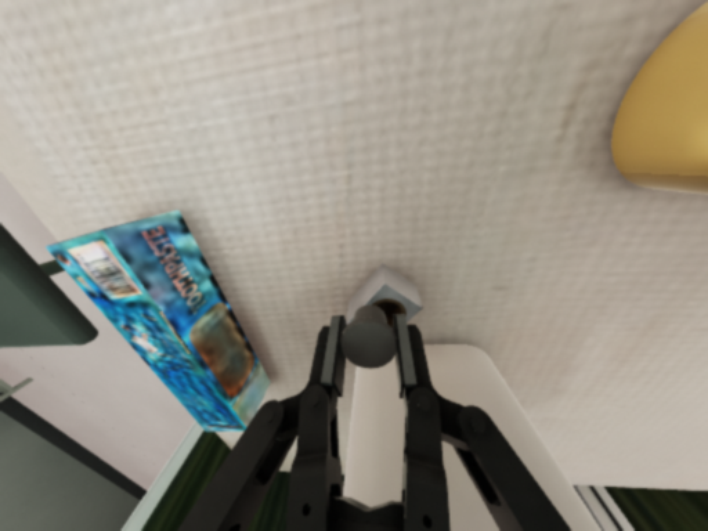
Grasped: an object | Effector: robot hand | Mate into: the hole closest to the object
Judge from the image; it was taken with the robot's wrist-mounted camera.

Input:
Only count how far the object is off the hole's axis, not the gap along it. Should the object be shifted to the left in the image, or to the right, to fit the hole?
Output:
It should be shifted to the right.

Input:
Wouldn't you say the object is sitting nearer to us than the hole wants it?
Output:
Yes

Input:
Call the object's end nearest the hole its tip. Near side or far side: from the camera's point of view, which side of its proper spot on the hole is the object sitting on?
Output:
Near side

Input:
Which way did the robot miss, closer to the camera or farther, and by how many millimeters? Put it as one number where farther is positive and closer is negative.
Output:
-11 mm

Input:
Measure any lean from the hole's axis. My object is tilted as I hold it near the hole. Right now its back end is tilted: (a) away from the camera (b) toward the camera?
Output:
b

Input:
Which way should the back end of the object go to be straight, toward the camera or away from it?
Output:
Away from the camera, by 8.7°.

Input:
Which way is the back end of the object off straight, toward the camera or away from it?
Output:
Toward the camera, by 8.7°.
